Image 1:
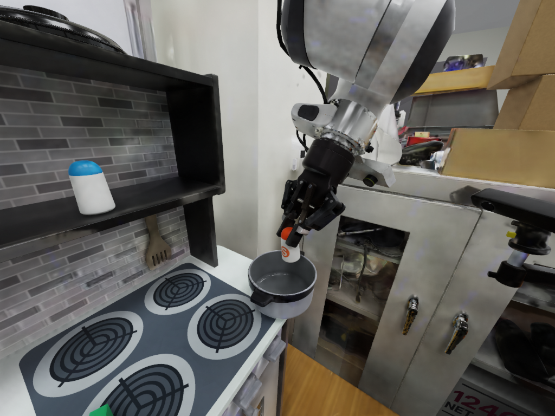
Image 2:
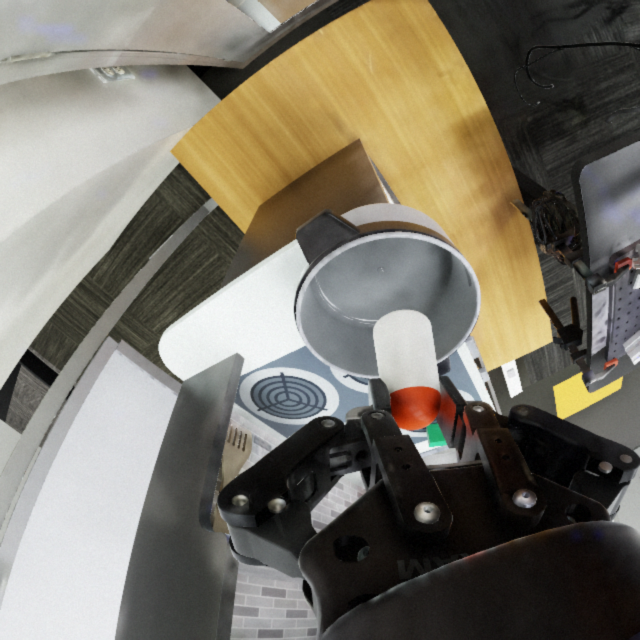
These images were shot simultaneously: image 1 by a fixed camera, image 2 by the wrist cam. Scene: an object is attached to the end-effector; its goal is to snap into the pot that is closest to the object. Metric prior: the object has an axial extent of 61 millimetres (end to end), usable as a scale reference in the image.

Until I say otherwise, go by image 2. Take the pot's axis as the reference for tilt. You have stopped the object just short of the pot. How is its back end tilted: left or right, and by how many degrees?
Left, 2°
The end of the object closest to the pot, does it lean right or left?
It leans right.
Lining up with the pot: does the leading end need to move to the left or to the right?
Left
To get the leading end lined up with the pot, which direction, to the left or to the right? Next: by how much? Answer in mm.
Left, 5.5 mm
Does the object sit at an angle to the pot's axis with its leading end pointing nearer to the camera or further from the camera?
Nearer
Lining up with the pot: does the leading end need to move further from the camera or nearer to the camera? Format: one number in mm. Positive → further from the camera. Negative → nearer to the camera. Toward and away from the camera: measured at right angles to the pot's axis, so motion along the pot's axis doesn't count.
14.4
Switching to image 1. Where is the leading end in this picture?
[291, 257]
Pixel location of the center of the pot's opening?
[282, 269]
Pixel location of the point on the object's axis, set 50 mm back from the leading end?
[289, 233]
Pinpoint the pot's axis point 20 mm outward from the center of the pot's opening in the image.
[283, 260]
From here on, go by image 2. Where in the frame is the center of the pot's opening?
[391, 319]
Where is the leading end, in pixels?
[401, 327]
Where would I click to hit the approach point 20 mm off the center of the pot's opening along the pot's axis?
[395, 341]
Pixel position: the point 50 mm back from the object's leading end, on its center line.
[412, 406]
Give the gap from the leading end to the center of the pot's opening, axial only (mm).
23.6 mm
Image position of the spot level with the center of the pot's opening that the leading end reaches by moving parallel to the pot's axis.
[395, 301]
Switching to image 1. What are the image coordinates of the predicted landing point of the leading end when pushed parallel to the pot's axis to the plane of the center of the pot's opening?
[290, 267]
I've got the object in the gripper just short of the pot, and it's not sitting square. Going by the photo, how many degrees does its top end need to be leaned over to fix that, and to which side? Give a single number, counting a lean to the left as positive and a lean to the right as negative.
-7°
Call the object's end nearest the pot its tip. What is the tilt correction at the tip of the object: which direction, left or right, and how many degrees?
Left, 7°
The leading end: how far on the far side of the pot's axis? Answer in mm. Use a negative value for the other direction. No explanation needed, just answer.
6.1
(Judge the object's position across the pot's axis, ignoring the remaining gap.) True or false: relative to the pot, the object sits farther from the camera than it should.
True
